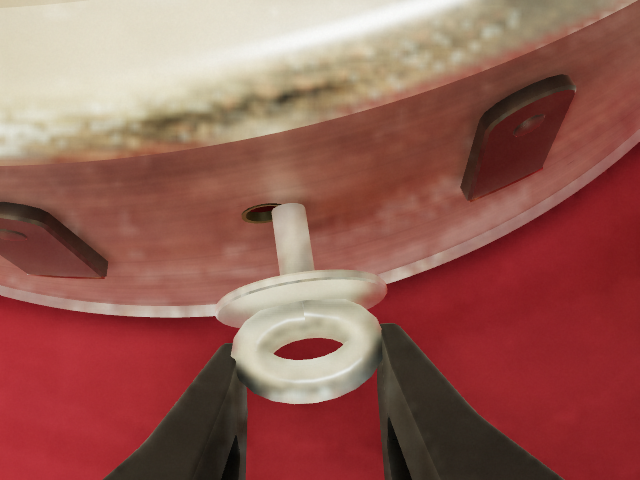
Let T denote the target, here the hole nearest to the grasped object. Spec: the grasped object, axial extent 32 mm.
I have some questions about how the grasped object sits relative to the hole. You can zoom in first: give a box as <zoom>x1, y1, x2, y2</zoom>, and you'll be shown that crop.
<zoom>180, 120, 450, 390</zoom>
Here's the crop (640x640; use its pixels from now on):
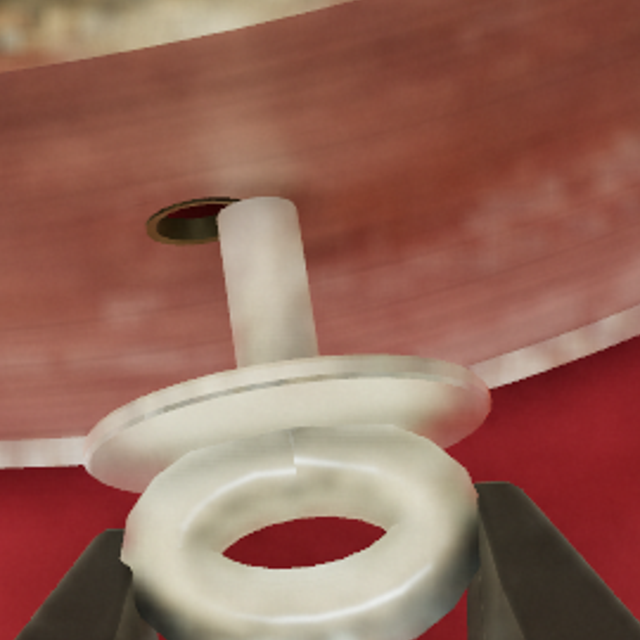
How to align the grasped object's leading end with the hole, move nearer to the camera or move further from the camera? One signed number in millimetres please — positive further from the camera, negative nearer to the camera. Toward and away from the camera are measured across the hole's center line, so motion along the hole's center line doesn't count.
3.8
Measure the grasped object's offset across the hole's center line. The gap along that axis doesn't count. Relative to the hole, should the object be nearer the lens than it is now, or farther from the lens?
Farther
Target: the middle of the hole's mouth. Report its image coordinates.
(201, 224)
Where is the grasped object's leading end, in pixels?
(256, 213)
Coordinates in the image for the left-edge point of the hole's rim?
(157, 231)
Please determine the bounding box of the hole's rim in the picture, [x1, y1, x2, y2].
[157, 206, 243, 241]
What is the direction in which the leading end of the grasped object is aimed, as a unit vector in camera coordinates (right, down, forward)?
[-0.15, -0.93, 0.34]
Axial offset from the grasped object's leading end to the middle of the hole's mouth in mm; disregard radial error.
1.3 mm
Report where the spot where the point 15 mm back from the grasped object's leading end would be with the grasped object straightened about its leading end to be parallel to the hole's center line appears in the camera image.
(290, 418)
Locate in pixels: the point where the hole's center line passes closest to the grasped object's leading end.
(203, 241)
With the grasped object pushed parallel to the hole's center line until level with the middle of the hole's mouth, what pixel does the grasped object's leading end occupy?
(253, 195)
